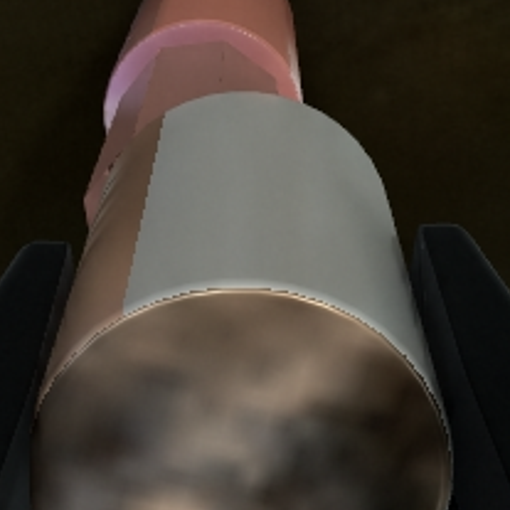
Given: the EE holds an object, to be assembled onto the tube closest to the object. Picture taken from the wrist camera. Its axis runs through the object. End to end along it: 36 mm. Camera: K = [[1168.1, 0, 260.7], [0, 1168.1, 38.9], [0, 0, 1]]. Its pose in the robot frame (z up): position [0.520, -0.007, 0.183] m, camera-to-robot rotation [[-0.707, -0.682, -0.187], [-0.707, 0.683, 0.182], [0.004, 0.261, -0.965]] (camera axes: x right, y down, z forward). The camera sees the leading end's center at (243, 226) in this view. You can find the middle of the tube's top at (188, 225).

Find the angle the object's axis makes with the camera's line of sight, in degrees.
25
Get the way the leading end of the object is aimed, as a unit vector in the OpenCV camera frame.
[-0.01, -0.27, 0.96]
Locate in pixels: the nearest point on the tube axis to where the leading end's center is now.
(182, 267)
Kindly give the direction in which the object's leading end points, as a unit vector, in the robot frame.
[0.01, -0.01, -1.00]
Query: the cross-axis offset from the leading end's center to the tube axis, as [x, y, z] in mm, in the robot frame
[1.1, 6.7, 0.0]
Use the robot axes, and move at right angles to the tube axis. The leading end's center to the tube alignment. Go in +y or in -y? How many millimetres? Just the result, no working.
6.7 mm +y
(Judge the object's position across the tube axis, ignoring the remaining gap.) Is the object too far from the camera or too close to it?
Too close to the camera, by 4.4 mm.
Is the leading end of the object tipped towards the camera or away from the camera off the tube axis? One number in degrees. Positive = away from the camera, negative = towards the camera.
-1
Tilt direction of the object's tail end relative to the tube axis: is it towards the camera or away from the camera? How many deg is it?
1° away
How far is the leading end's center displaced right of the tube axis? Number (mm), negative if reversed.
5.1
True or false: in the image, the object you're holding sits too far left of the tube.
False
